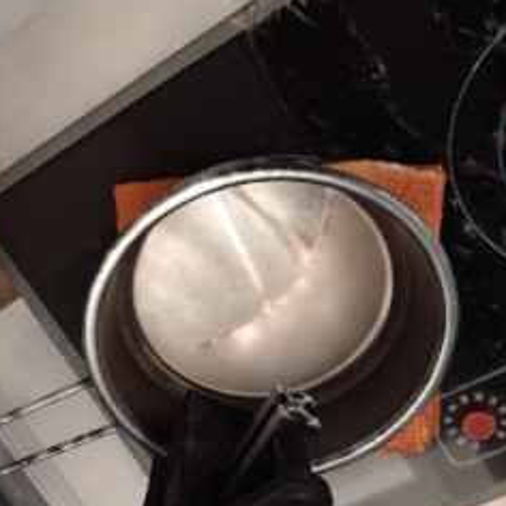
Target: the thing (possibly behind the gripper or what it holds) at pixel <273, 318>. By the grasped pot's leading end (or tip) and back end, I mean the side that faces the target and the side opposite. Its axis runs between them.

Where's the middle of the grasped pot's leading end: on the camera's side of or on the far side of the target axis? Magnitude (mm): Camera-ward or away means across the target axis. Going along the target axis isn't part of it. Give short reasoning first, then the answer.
Leading end at [260, 293], target at [273, 318]
Gap along the axis ≈ 16.8 mm
Pushed straight on, it lands at [263, 277]
Its miss has a component of 39.6 px towards the camera
Scale that way ≈ 2.75 px/mm
Offset = 39.6 / 2.75 = 14.4 mm
Final answer: camera's side, 14.4 mm
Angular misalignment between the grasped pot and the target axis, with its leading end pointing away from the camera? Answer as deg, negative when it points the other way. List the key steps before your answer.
Leading end at [260, 293]
20 mm back along its center line: [267, 328]
If it were straight, that would be at [256, 316]
The difference has a component of 10.8 px away from the camera
At about 3.35 px/mm, that's 10.8 / 3.35 = 3.2 mm
Its back end leans asin(3.2 / 20) = 9° that way, so its leading end points towards the camera
Final answer: -9
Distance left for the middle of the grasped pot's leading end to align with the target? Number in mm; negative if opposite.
-5.3
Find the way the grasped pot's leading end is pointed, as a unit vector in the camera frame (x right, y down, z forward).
[-0.03, -0.42, 0.90]
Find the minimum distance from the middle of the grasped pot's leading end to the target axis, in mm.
15.4 mm
